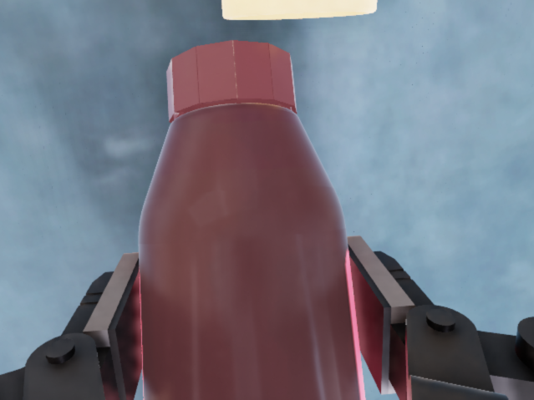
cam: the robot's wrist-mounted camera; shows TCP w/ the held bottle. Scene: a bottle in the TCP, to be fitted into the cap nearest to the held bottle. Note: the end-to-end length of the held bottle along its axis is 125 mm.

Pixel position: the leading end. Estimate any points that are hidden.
[230, 68]
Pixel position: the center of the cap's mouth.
[297, 16]
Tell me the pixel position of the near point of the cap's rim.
[304, 12]
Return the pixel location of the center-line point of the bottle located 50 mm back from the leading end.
[242, 240]
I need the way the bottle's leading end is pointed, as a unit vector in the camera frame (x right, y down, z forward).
[-0.07, -0.98, 0.16]
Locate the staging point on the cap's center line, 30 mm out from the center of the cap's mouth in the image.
[296, 119]
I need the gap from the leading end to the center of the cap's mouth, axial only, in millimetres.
14.0 mm
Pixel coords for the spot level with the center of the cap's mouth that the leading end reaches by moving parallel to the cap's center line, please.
[227, 18]
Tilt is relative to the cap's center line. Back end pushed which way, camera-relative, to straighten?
Away from the camera.
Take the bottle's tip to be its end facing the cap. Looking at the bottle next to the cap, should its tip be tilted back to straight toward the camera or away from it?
Its tip should be tilted back toward the camera.
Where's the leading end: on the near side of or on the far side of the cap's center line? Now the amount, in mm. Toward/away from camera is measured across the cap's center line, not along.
Hard to tell from this view: probably between 9.0 mm to the near side and 4.0 mm to the far side. I'd look again from closer, or from another side.
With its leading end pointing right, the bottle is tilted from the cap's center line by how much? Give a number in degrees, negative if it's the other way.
-4
